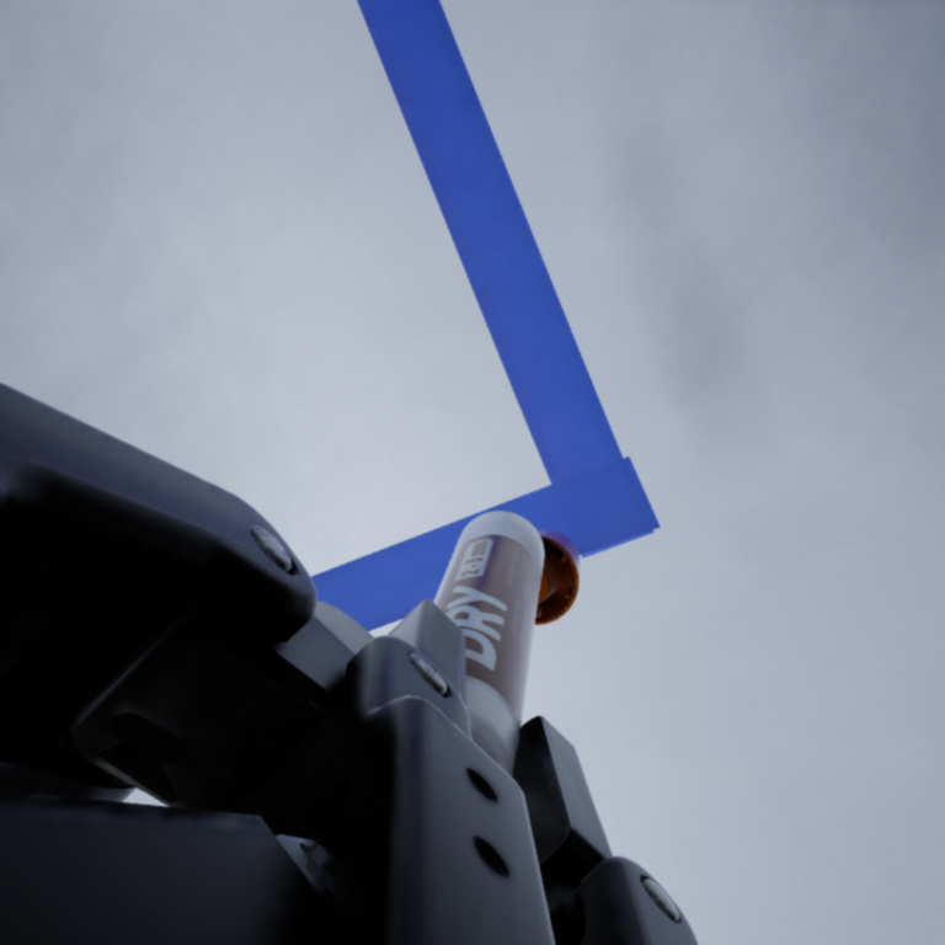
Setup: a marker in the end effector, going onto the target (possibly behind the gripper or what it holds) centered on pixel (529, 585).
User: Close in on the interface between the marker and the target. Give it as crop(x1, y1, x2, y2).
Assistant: crop(430, 450, 650, 670)
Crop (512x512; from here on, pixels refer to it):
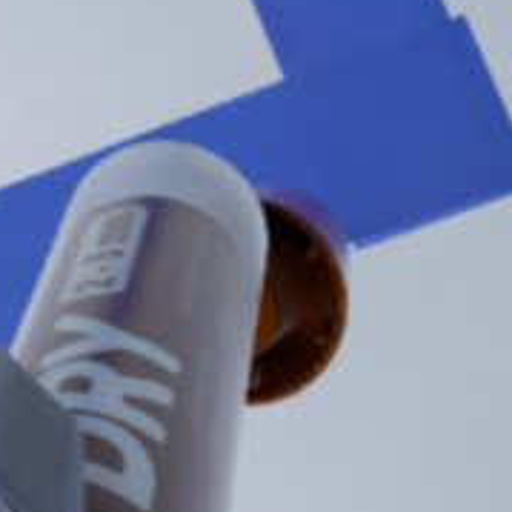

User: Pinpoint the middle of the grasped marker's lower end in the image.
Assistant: (165, 237)

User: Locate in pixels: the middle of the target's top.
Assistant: (231, 313)

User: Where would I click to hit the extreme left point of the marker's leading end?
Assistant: (64, 237)

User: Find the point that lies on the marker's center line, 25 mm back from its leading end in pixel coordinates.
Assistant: (140, 331)

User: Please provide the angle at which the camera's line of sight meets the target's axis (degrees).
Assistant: 14

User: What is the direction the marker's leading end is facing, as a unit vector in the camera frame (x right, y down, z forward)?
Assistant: [0.10, -0.22, 0.97]

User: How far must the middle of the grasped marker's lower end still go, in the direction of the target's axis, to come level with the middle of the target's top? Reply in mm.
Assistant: Can't tell exactly from nearly end-on: probably 0 to 17 mm. A side view would help.

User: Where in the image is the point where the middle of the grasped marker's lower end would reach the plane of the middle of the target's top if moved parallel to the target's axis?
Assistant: (171, 233)

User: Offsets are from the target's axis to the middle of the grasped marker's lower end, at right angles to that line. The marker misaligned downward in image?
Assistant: No

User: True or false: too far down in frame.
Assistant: False

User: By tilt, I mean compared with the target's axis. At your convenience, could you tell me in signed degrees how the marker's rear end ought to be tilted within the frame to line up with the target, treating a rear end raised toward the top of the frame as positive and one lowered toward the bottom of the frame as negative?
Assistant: +7°

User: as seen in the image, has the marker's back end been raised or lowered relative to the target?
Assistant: it's been lowered.

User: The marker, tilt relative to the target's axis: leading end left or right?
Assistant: Left
